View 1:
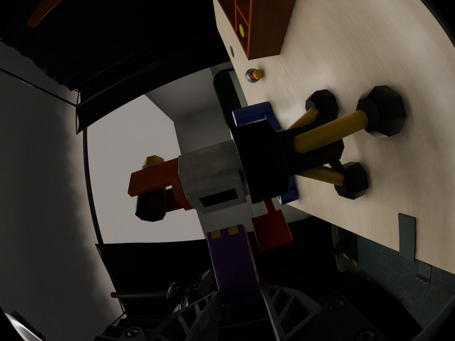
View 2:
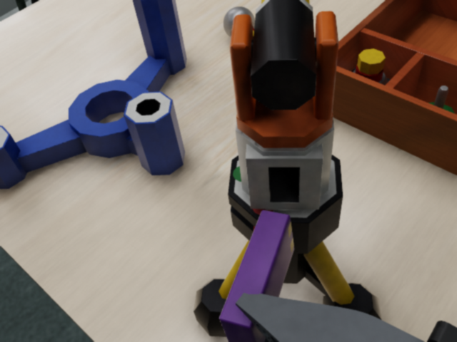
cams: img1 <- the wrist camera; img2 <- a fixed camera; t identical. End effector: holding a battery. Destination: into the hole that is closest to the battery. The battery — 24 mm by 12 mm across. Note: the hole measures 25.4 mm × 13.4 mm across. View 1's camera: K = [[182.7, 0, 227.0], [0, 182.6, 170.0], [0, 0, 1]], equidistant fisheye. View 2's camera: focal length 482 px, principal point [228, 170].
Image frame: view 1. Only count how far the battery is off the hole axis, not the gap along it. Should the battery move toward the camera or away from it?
toward
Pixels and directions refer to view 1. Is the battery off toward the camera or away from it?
away
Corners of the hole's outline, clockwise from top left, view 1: [198, 198], [234, 188], [238, 198], [204, 207]
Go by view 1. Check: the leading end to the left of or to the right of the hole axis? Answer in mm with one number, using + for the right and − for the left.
+0.4
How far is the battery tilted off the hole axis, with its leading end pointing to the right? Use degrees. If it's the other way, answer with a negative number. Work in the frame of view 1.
-1.0
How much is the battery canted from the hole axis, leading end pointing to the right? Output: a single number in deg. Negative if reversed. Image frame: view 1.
-1.0
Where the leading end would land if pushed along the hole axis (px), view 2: [279, 185]
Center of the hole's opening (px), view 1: [219, 198]
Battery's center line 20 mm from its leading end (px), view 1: [233, 259]
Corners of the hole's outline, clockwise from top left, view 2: [268, 166], [300, 166], [299, 202], [269, 202]
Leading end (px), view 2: [278, 228]
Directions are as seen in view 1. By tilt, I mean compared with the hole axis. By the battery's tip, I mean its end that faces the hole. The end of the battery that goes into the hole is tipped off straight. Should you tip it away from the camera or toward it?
away
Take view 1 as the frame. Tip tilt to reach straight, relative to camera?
15.4° away from the camera.
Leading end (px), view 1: [225, 229]
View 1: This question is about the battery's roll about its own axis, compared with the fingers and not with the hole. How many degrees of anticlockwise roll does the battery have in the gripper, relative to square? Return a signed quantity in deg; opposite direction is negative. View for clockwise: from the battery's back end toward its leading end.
+5.3
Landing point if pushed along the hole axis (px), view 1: [219, 199]
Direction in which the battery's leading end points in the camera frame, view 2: [0.35, -0.72, 0.60]
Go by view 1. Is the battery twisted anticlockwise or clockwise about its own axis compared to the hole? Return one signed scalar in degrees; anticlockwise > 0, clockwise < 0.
+4.9
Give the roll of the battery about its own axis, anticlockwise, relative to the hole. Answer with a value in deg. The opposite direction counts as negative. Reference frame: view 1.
+4.9
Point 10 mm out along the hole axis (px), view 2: [284, 203]
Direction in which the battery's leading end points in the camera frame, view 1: [-0.22, -0.88, 0.43]
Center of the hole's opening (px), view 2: [284, 185]
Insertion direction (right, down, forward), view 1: [-0.19, -0.73, 0.65]
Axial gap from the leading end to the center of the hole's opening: 22.7 mm
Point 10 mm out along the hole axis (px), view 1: [221, 210]
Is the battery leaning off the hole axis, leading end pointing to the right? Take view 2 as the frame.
Yes
